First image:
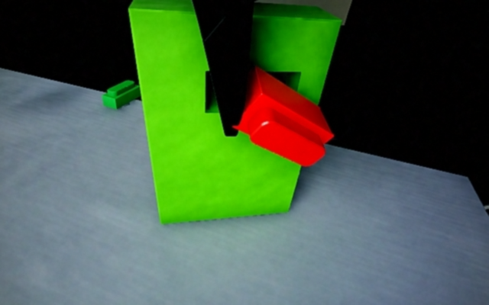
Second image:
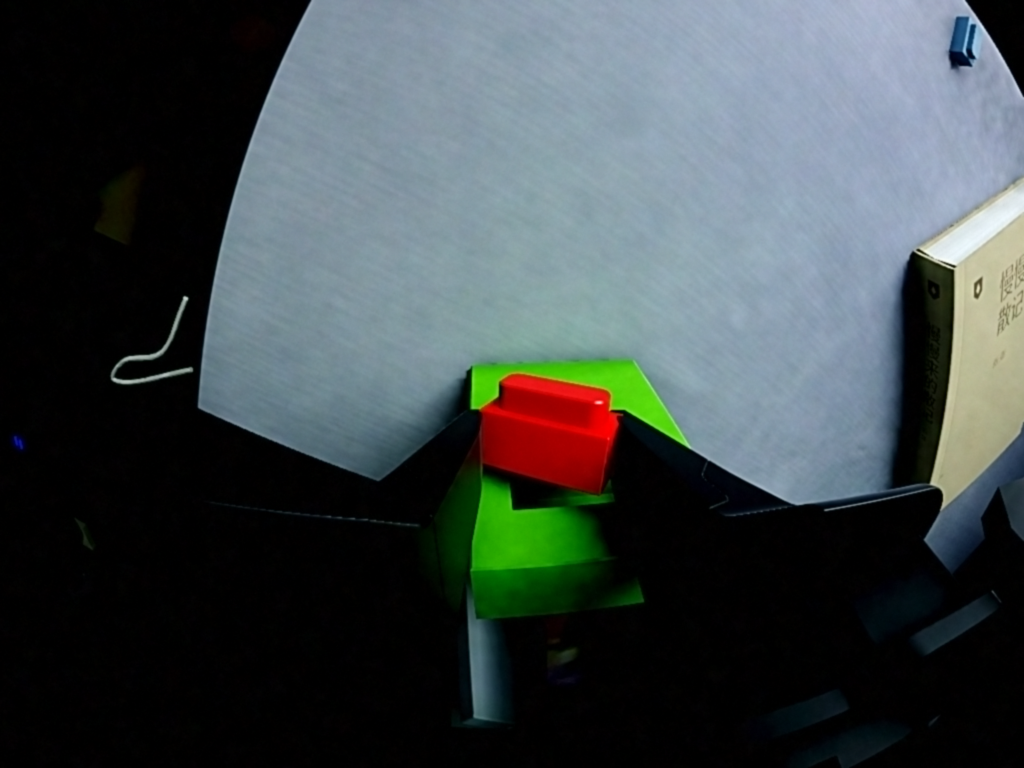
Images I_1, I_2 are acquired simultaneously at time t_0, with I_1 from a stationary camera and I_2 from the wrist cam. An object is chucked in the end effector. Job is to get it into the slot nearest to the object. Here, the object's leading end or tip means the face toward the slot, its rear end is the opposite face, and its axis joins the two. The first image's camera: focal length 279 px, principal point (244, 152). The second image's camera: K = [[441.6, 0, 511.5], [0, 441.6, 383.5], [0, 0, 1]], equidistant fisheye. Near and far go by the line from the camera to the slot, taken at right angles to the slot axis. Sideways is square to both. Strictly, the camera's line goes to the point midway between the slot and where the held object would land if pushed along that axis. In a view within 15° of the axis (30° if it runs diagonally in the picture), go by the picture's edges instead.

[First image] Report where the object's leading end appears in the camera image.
(276, 102)

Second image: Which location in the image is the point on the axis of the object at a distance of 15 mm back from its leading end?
(551, 412)

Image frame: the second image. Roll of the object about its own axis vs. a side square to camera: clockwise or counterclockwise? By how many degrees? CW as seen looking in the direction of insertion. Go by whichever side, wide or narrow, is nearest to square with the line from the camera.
21° clockwise

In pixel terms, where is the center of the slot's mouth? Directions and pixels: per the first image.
(252, 92)

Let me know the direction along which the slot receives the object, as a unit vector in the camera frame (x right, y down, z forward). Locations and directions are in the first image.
[-0.19, -0.61, 0.77]

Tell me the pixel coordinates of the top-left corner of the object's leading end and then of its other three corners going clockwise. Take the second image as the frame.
(477, 463), (504, 440), (616, 467), (600, 496)

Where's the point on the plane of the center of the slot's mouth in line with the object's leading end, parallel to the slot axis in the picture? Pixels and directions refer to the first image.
(272, 95)

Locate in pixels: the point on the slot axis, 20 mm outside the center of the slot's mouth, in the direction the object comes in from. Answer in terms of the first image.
(266, 121)

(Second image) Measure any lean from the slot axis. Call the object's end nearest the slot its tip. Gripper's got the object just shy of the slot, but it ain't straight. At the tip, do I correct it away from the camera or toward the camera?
Away

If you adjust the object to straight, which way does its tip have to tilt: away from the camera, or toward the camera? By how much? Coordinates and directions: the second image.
Away from the camera, 10 degrees

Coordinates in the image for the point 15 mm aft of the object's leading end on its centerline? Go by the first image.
(286, 131)

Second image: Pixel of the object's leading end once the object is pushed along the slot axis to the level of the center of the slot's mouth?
(546, 483)

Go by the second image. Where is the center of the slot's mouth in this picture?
(575, 483)

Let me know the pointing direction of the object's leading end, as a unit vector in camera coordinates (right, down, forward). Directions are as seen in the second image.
[-0.02, 0.94, 0.34]

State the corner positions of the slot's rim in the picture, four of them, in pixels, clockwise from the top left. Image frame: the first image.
(205, 70), (301, 71), (292, 111), (205, 113)

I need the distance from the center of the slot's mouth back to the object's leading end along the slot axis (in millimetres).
6.0

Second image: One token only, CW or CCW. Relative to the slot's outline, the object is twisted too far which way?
CW

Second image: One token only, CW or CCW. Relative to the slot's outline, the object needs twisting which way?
CCW

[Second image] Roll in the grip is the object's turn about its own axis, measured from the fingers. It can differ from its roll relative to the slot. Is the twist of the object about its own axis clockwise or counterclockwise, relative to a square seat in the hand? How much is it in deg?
28° clockwise

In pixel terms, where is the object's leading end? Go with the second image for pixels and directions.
(547, 466)

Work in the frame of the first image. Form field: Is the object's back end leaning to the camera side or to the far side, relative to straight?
The back end leans 7° to the far side.

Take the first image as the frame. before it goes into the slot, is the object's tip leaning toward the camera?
yes
